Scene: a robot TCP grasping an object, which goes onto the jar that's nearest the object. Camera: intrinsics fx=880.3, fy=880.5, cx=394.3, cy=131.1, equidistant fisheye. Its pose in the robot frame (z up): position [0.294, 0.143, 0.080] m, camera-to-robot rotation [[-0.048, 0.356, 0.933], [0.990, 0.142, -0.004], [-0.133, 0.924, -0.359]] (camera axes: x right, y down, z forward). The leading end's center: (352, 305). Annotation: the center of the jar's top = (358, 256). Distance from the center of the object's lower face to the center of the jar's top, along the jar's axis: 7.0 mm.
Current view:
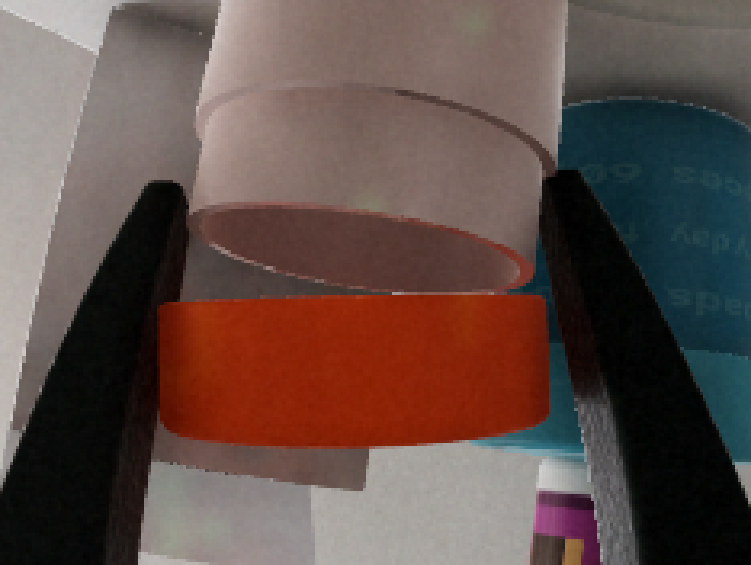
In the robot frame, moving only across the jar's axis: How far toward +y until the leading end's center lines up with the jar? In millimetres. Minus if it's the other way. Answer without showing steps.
-0.1
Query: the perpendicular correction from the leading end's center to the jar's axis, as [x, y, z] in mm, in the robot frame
[-1.0, -0.1, 0.0]
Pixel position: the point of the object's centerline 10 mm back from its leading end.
(354, 374)
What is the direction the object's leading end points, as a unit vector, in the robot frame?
[-0.13, -0.17, -0.98]
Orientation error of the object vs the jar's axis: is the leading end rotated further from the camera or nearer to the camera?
Nearer
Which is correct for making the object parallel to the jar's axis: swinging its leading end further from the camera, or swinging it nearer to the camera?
Further
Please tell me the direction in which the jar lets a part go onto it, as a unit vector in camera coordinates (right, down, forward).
[0.13, -0.92, 0.36]
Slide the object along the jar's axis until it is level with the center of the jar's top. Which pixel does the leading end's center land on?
(359, 258)
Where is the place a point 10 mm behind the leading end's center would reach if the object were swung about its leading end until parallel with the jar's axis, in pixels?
(342, 373)
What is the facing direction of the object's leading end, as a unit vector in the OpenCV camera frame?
[-0.03, -0.97, 0.23]
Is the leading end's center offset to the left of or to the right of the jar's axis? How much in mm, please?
0.1 mm right
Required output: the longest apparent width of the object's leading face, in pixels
386
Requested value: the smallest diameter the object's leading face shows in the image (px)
16
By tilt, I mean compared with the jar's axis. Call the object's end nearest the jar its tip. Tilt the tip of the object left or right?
Right
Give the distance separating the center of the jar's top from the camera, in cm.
12.7 cm
